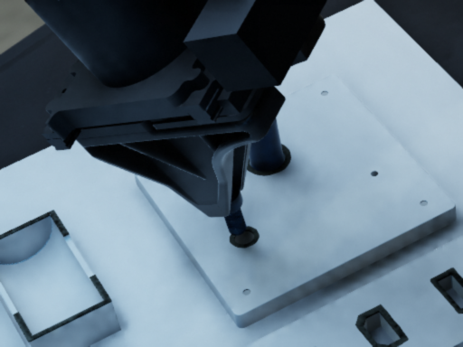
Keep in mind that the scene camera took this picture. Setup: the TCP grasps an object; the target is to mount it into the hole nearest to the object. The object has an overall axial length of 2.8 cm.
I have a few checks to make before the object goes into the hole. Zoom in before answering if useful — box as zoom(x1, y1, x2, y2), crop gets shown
zoom(190, 170, 290, 270)
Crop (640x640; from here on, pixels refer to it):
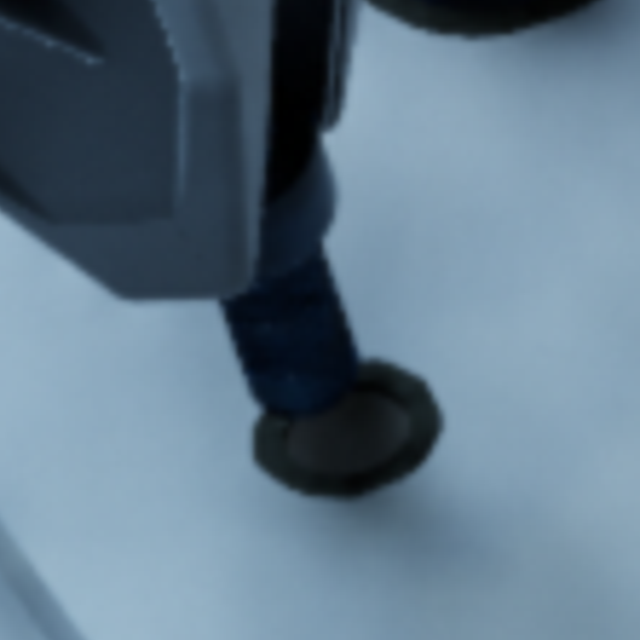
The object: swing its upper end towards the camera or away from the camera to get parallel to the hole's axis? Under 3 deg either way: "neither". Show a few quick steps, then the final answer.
If it were straight, the object would be seen about 44° from end-on
It's seen about 36° from end-on
Its upper end leans 44 - 36 = 8° towards the camera, so its bottom points away from the camera
So: Away
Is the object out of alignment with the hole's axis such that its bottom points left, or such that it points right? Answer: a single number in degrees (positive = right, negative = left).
3
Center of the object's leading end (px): (305, 374)
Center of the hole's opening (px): (346, 428)
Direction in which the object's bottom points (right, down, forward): [0.19, 0.59, 0.79]
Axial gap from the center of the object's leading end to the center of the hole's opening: 6.2 mm
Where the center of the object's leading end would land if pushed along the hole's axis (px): (319, 434)
